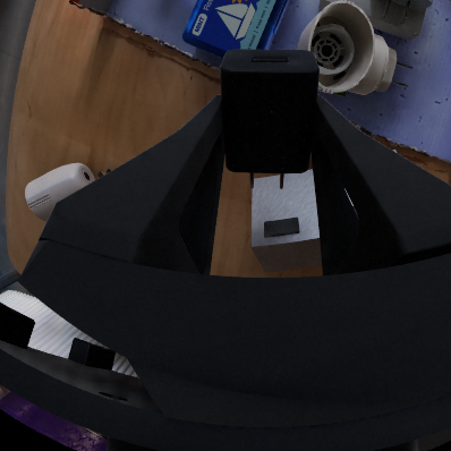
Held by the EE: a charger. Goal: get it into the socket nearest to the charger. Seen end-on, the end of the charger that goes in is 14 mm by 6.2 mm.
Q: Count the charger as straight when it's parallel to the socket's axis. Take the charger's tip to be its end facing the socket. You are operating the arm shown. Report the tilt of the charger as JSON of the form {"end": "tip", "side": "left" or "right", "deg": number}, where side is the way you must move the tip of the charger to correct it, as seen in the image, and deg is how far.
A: {"end": "tip", "side": "right", "deg": 14}
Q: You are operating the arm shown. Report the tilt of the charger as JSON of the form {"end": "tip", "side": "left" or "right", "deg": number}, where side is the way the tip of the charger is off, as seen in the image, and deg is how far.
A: {"end": "tip", "side": "left", "deg": 14}
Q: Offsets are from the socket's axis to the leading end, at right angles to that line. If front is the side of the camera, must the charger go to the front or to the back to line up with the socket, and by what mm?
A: To the front, 1.7 mm.
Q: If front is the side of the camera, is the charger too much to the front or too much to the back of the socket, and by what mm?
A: Too much to the back, 1.7 mm.
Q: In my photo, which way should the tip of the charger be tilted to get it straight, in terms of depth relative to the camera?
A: Away from the camera
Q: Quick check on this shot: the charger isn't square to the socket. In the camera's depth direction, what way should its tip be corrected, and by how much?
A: Away from the camera, 3°
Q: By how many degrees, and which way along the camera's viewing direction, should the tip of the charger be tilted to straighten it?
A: 3° away from the camera
